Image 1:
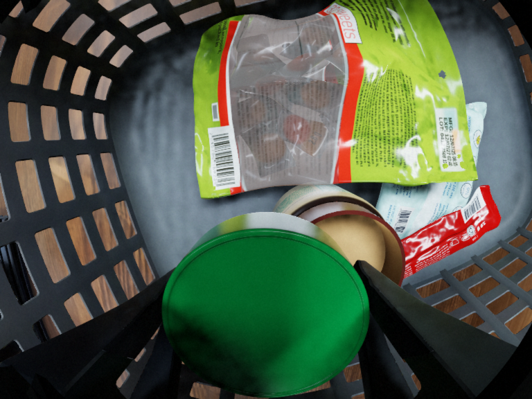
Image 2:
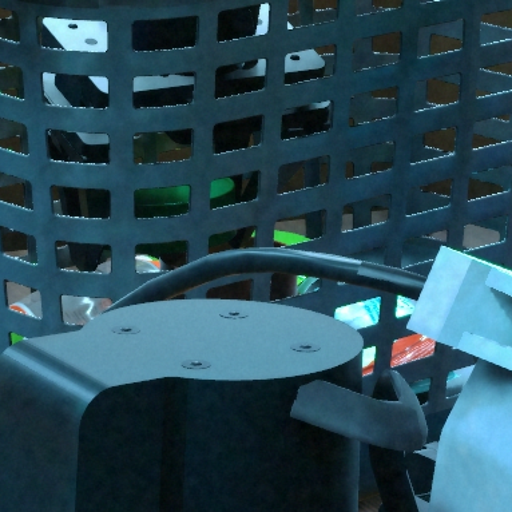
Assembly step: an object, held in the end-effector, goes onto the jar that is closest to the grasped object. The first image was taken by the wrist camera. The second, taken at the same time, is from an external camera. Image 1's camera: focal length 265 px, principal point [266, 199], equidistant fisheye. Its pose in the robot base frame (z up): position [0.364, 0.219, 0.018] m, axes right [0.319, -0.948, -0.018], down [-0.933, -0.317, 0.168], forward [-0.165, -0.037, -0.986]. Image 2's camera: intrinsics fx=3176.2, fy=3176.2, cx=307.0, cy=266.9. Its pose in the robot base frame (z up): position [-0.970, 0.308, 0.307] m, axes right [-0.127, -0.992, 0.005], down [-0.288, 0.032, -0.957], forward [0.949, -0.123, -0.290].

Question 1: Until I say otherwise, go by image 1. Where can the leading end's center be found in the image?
[266, 299]
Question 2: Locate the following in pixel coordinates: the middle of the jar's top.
[344, 277]
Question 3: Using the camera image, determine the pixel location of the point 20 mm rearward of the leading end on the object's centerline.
[264, 330]
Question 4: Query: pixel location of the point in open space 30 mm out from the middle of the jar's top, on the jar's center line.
[366, 317]
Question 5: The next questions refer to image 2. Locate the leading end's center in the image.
[159, 233]
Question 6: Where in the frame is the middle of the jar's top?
[228, 254]
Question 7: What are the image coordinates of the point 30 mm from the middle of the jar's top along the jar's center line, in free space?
[228, 186]
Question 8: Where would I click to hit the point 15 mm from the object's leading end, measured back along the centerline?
[158, 199]
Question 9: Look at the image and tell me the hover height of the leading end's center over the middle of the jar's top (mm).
14 mm
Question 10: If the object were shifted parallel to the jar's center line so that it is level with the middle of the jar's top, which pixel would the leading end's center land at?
[159, 264]
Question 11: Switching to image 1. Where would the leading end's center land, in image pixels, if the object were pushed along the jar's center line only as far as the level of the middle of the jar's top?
[266, 282]
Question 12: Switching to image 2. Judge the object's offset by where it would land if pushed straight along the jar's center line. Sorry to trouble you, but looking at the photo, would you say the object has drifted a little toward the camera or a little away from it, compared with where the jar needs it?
toward
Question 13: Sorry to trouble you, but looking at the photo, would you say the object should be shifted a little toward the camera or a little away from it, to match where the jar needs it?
away
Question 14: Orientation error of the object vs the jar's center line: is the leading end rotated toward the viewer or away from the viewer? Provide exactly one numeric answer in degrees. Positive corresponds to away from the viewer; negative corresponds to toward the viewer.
-1
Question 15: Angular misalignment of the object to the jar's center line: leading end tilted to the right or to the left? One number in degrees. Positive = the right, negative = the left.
1
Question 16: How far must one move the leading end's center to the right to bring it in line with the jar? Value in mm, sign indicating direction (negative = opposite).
29
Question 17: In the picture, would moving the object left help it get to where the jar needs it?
No
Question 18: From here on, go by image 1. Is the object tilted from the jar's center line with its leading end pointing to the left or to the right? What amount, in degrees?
0°
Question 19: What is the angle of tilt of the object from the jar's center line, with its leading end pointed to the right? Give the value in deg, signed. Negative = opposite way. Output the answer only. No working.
0
